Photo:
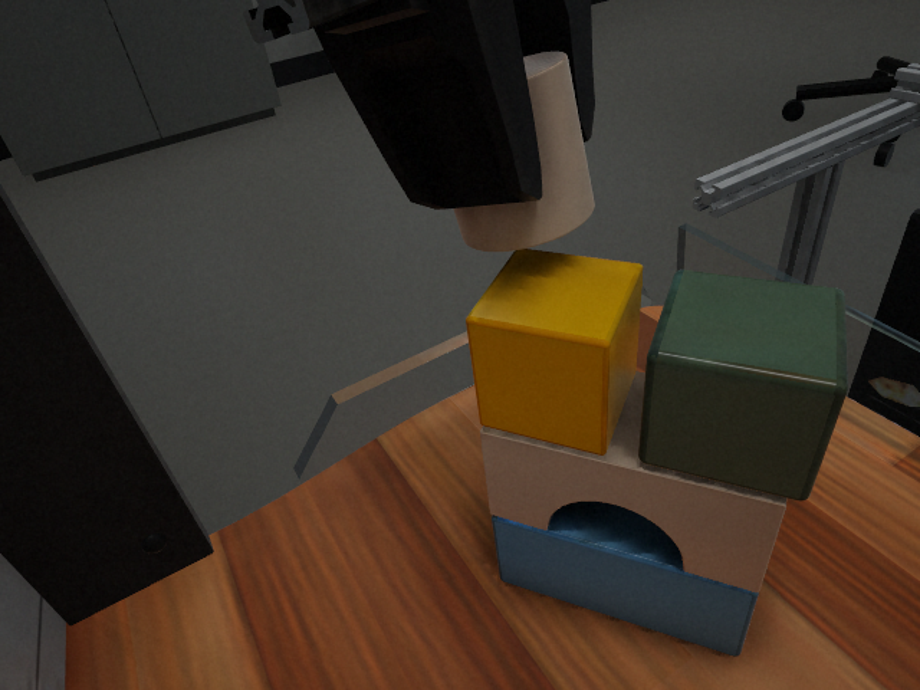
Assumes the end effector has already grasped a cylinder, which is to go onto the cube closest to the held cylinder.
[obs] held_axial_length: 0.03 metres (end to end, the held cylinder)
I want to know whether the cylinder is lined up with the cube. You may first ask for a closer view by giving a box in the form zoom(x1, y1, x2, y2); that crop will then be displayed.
zoom(330, 40, 730, 440)
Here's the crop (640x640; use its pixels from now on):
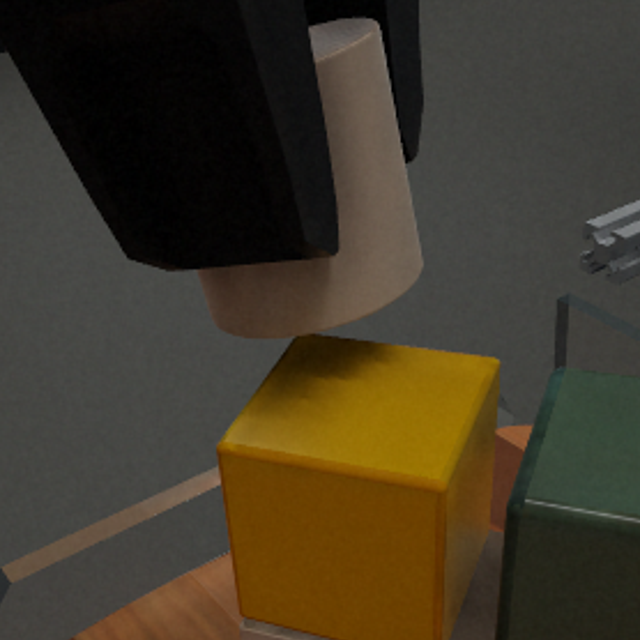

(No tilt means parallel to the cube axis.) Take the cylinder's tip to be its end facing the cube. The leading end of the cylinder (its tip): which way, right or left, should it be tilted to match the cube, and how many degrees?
Left, 10.0°

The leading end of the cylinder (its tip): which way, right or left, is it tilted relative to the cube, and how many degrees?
Right, 10.0°

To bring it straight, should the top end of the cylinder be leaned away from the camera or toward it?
Lean it 4.6 degrees toward the camera.

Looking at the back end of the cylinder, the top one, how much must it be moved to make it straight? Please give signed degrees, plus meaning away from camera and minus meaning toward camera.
-4.6°

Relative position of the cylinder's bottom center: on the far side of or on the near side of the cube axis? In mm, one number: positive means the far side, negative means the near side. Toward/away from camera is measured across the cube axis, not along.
17.1
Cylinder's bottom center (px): (315,289)
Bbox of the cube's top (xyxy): [211, 328, 504, 484]
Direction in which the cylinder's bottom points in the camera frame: [0.28, 0.81, 0.51]
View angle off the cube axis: 57.0°
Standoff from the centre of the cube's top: 6.4 mm
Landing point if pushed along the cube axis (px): (317,331)
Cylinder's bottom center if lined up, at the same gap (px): (361,352)
